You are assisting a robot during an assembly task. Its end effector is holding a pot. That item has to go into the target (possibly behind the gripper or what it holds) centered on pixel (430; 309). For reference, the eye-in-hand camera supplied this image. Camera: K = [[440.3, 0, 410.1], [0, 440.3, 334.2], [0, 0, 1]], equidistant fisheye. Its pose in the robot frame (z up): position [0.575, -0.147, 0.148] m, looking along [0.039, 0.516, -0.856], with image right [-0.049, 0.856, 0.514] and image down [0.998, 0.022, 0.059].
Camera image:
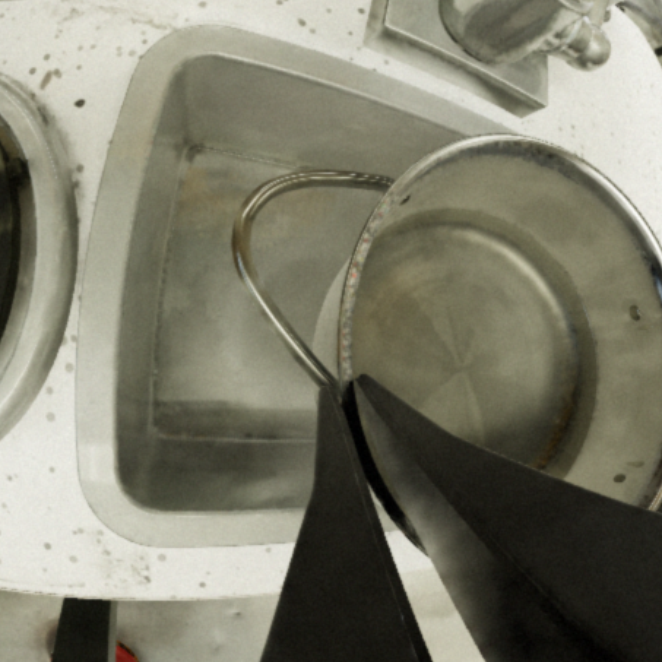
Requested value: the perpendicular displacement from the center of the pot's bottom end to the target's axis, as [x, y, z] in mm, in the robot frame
[-22.9, -6.8, 0.0]

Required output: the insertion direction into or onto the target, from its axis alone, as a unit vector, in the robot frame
[0.00, 0.00, -1.00]

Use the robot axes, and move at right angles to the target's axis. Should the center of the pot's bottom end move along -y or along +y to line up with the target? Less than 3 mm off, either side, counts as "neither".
-y

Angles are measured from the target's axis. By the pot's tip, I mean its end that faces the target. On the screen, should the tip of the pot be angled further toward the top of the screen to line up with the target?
Yes

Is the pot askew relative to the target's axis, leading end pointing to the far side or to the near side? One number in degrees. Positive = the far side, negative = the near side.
7.8

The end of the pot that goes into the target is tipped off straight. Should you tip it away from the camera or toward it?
toward

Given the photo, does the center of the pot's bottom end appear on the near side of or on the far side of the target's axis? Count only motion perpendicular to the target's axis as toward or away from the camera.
Far side

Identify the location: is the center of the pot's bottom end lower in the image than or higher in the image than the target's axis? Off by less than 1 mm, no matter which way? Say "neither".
Lower

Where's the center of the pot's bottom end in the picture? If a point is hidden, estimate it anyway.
[461, 370]

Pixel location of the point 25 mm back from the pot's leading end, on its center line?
[499, 364]

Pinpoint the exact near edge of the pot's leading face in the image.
[326, 362]

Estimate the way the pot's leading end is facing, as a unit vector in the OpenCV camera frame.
[-0.41, 0.15, 0.90]

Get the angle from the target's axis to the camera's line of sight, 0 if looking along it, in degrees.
33.5

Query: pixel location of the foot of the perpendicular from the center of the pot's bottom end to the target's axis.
[450, 309]

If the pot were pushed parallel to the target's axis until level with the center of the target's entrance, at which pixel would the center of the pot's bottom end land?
[441, 366]

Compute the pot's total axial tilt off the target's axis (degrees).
13.5
